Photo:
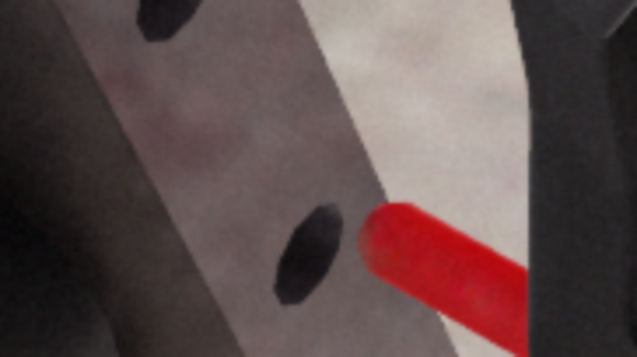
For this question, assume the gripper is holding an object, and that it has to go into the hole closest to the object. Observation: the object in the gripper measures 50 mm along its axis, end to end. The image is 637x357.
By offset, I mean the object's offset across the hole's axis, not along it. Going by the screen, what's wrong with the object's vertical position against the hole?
It's high
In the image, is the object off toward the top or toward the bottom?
Top
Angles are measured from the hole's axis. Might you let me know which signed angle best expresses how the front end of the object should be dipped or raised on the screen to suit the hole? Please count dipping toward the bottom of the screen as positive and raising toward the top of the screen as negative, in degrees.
+2°
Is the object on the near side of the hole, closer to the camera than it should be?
Yes
